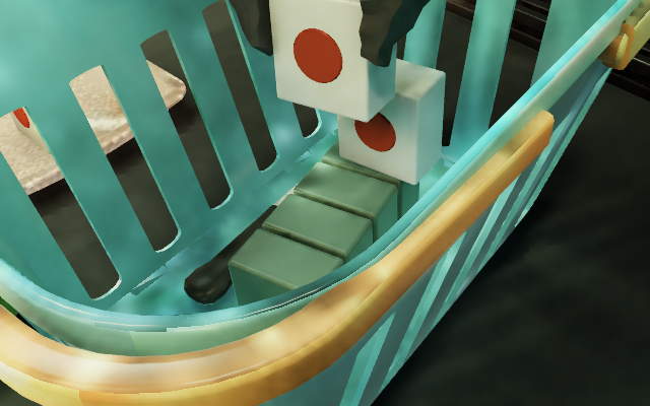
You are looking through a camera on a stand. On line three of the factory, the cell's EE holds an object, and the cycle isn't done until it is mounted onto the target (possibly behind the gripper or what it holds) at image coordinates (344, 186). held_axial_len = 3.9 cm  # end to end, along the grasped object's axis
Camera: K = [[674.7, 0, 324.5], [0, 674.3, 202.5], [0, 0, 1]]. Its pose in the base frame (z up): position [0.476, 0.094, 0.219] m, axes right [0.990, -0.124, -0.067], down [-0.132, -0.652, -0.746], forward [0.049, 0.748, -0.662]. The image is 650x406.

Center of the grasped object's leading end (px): [336, 98]
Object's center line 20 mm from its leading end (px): [334, 42]
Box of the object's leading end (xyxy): [276, 74, 396, 124]
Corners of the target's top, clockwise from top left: [317, 159], [399, 184], [375, 216], [291, 188]
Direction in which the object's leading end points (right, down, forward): [0.03, 0.79, 0.61]
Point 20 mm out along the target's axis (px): [342, 144]
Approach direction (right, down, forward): [0.07, 0.75, 0.66]
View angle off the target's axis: 50°
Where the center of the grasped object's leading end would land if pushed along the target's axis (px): [342, 189]
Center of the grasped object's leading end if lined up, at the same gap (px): [339, 95]

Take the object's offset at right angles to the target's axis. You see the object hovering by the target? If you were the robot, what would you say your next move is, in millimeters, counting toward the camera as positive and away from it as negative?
-2 mm

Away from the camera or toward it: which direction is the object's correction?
Away from the camera.

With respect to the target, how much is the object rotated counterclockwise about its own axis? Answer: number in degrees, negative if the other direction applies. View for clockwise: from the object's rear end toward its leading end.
-1

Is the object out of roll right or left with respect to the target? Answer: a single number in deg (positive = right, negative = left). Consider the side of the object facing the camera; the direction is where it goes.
-1

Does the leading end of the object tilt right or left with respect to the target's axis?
Left

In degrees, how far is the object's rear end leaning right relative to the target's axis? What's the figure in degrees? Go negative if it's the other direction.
2

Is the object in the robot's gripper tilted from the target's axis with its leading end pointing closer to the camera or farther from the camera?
Closer

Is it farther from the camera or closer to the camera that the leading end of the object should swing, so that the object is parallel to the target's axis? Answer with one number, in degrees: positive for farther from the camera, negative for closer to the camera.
4

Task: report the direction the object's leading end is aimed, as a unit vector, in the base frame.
[-0.04, -0.07, -1.00]

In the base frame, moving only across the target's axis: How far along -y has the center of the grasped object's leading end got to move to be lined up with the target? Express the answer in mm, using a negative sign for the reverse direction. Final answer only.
-2

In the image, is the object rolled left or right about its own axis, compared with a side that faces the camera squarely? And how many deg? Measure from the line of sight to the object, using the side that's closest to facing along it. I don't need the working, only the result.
31° left

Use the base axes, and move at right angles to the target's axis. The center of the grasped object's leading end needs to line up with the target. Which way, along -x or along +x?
+x

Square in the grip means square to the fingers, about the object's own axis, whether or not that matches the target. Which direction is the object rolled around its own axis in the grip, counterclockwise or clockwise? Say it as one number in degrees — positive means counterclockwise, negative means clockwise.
0

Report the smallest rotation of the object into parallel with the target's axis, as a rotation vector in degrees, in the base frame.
[4, -2, 0]

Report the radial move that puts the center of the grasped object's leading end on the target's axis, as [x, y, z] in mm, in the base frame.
[1.3, 1.6, 0.0]
